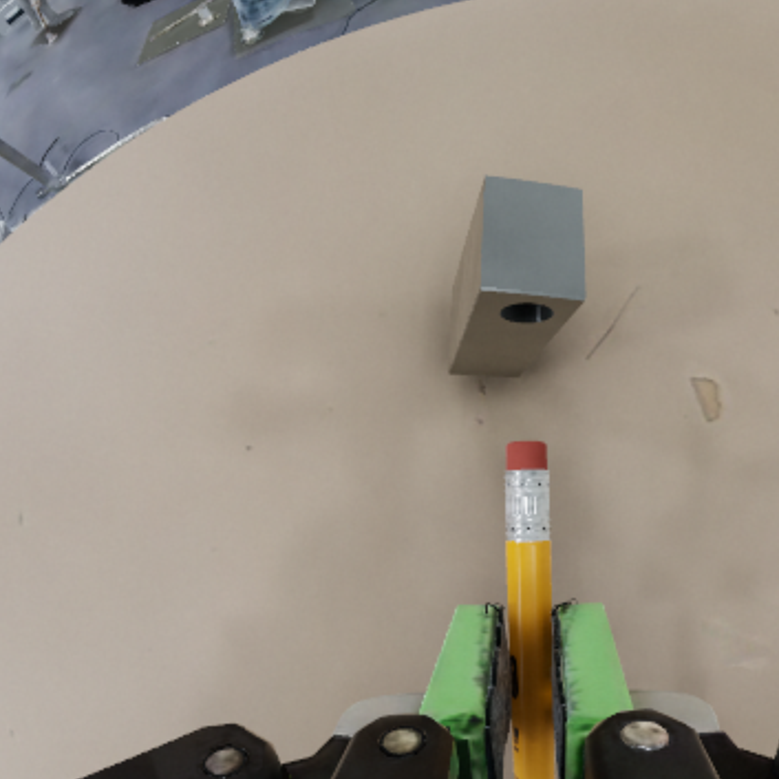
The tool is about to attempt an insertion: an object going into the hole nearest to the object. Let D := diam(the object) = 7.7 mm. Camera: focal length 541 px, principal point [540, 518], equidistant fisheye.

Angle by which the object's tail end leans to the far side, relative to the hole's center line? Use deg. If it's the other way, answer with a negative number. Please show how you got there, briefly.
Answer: If it were straight, the object would be seen about 81° from end-on
It's seen about 83° from end-on
Its tail end leans 83 - 81 = 2° to the far side, so its leading end points to the near side
Answer: 2
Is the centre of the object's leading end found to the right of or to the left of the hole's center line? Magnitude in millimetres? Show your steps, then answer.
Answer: Leading end at [526, 442], hole at [526, 313]
Gap along the axis ≈ 25.0 mm
Pushed straight in, it lands at [526, 307]
Its miss has a component of 0.1 px right
Scale that way ≈ 5.48 px/mm
Offset = 0.1 / 5.48 = 0.0 mm
Answer: 0.0 mm
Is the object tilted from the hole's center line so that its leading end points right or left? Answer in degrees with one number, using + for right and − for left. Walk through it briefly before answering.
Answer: Leading end at [526, 442]
50 mm back along its center line: [532, 723]
If it were straight, that would be at [527, 728]
The difference has a component of 5.5 px right
At about 5.59 px/mm, that's 5.5 / 5.59 = 1.0 mm
Its tail end leans asin(1.0 / 50) = 1° that way, so its leading end points left
Answer: -1
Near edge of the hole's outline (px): [526, 302]
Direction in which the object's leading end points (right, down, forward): [-0.02, -1.00, -0.03]
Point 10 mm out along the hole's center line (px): [526, 364]
